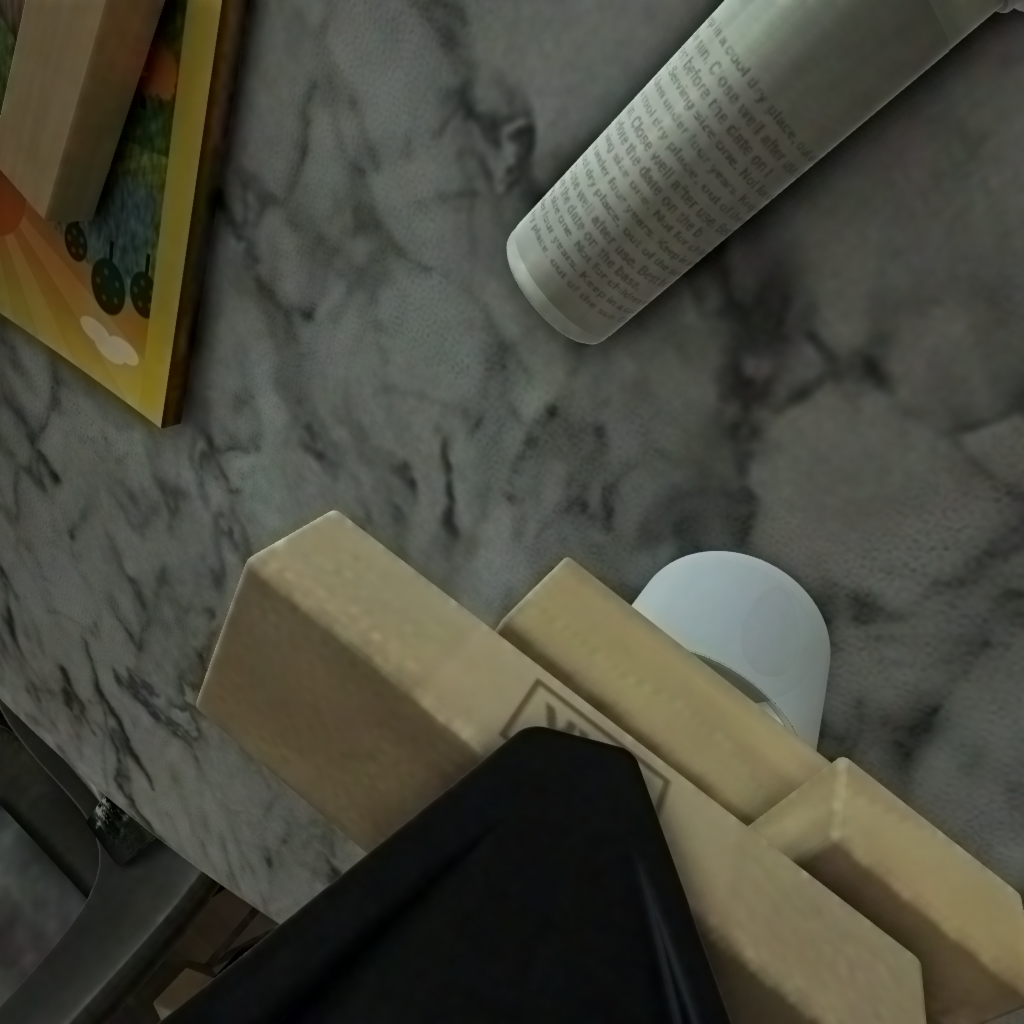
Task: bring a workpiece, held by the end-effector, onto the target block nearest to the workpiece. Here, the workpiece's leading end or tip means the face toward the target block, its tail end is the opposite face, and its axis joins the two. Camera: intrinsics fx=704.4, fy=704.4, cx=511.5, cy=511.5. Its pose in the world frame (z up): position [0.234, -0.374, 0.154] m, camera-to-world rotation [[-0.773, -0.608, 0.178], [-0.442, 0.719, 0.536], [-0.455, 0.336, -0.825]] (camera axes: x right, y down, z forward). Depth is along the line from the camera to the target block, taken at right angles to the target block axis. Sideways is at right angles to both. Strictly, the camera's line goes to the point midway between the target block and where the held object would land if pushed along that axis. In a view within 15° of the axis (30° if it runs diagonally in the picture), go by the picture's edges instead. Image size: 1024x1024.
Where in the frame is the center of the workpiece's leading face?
(553,777)

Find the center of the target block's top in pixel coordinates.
(596,742)

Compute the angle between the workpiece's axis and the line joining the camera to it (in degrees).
47°

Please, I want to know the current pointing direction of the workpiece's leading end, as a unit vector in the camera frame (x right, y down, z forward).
[0.41, -0.35, 0.84]

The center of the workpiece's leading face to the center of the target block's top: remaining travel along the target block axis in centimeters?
2.13 cm

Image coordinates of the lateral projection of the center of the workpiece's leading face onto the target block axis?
(534,848)

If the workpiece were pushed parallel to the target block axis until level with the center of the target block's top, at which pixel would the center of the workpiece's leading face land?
(615,678)

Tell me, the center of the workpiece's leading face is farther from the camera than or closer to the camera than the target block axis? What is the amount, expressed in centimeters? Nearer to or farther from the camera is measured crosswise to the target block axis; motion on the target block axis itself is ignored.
closer, 1.19 cm

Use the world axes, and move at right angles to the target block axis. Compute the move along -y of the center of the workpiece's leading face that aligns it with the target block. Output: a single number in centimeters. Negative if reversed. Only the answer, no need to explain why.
-1.15

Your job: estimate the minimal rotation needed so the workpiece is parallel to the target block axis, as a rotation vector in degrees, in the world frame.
[-1, 3, 0]

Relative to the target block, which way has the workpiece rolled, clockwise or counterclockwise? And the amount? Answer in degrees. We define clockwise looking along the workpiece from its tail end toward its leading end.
0°

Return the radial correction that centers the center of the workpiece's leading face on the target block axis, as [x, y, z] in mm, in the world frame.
[-4.0, 11.5, 0.0]
